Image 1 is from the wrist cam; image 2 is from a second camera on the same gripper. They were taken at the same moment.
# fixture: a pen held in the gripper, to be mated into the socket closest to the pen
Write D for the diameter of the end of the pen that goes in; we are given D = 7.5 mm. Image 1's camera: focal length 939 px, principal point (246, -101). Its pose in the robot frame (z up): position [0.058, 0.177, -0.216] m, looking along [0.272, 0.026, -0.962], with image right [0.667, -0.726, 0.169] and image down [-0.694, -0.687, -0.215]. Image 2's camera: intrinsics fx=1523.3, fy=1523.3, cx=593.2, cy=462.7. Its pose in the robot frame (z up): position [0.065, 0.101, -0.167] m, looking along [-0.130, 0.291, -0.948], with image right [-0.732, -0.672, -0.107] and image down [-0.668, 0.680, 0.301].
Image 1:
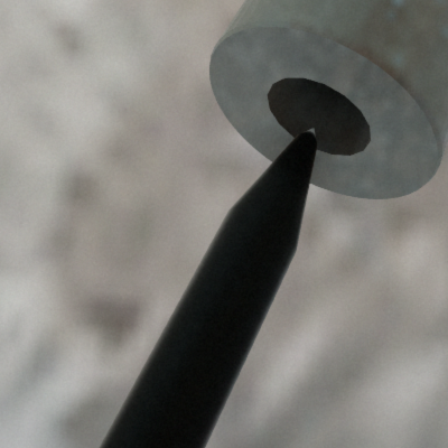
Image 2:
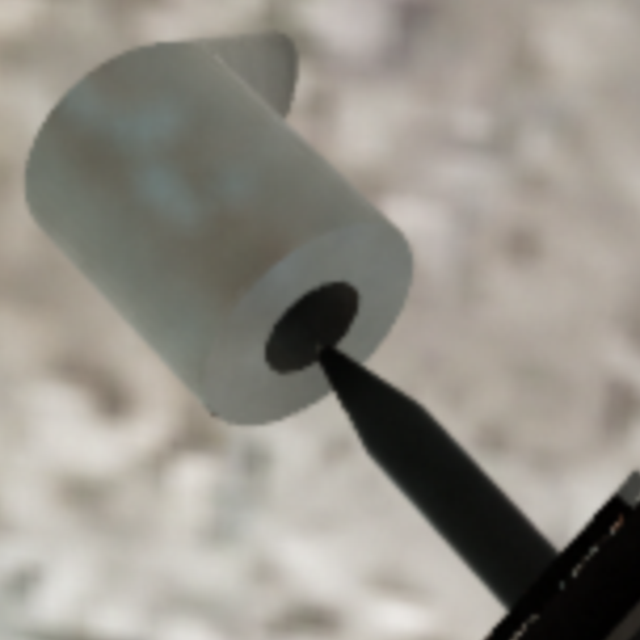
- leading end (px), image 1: (313, 127)
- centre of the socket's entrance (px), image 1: (318, 117)
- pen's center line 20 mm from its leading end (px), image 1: (233, 287)
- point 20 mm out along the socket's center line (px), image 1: (236, 274)
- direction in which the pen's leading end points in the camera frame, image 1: [0.42, -0.56, 0.71]
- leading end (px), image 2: (316, 343)
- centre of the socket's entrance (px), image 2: (312, 328)
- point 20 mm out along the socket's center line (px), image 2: (435, 452)
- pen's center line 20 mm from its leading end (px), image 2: (433, 471)
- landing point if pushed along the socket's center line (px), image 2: (302, 329)
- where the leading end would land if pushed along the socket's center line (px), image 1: (322, 110)
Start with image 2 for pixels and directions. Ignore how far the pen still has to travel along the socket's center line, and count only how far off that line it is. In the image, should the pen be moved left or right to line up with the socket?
Right
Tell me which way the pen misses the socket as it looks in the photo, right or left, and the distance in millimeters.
Left, 1 millimeter
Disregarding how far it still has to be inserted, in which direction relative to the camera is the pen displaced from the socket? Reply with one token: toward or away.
toward
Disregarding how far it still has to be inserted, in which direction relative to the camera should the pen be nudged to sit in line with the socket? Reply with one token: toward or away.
away
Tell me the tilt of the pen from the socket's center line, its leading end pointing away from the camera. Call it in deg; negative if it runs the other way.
3
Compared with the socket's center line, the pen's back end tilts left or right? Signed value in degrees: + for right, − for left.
-2
